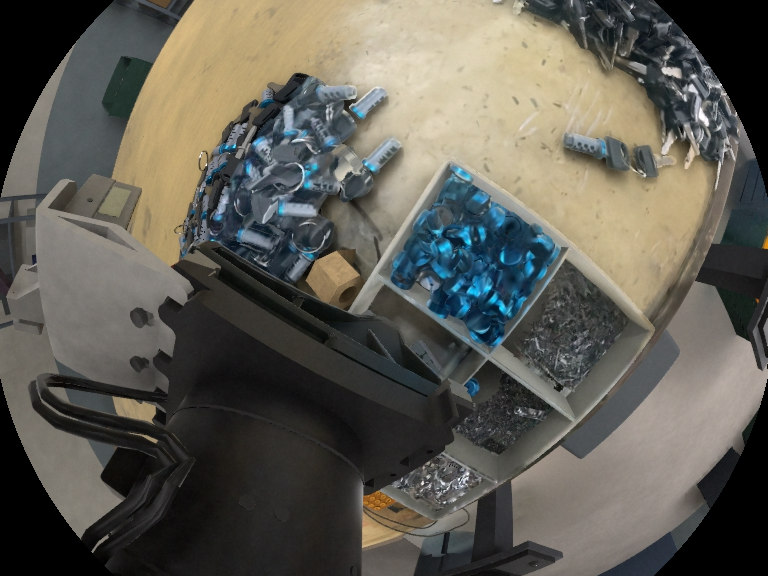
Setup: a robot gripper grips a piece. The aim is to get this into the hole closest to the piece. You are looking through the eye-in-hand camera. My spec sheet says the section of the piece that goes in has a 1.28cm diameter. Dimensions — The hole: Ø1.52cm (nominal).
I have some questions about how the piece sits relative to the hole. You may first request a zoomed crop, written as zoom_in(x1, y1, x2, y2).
zoom_in(290, 260, 390, 360)
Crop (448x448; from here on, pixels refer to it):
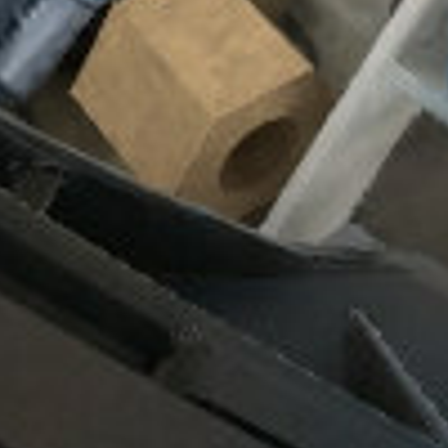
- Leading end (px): (328, 252)
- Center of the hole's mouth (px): (258, 155)
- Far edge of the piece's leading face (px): (336, 261)
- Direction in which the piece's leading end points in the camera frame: [-0.66, -0.67, 0.35]
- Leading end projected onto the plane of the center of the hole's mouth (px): (245, 159)
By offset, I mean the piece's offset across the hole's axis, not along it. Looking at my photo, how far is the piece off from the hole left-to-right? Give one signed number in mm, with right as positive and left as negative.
-1.9 mm
